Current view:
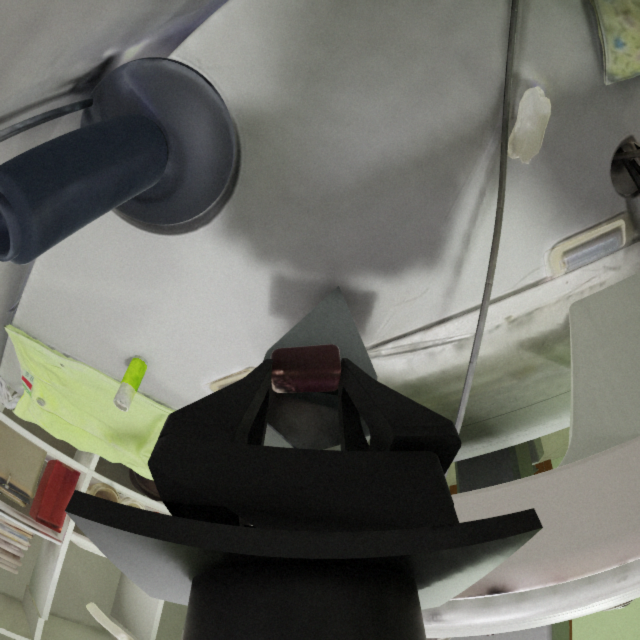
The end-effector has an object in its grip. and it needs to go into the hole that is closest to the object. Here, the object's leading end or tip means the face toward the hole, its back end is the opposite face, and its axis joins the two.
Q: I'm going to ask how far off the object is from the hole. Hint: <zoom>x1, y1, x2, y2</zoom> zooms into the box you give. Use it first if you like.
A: <zoom>210, 280, 400, 470</zoom>
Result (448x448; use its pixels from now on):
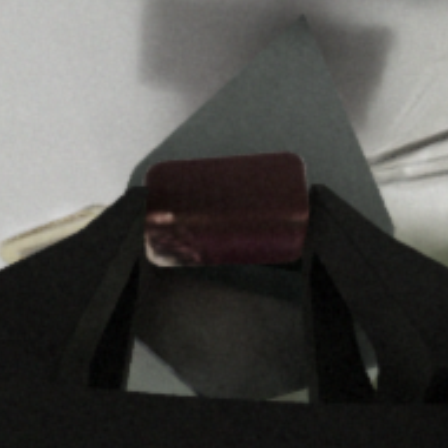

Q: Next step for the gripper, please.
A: Swing the object's back end 8.7° right and 9.6° to the far side, pivoting on its leading end. Roll it 13.0° clockwise, as seen from its back end. Shift the object 6.7 mm right and 1.0 mm to the near side. Then guide it straight in.

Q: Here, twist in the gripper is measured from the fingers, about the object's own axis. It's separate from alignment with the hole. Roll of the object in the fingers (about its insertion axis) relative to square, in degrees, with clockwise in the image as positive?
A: -4.3°

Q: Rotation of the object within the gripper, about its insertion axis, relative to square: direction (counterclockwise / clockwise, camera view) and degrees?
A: counterclockwise, 4.3°

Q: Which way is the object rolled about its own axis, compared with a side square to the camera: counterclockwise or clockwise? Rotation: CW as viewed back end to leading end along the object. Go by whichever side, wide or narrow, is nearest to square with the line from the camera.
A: clockwise
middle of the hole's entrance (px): (251, 260)
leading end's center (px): (224, 238)
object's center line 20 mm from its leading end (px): (217, 190)
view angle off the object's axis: 26.9°
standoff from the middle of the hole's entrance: 4.5 mm
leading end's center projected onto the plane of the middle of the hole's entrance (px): (221, 249)
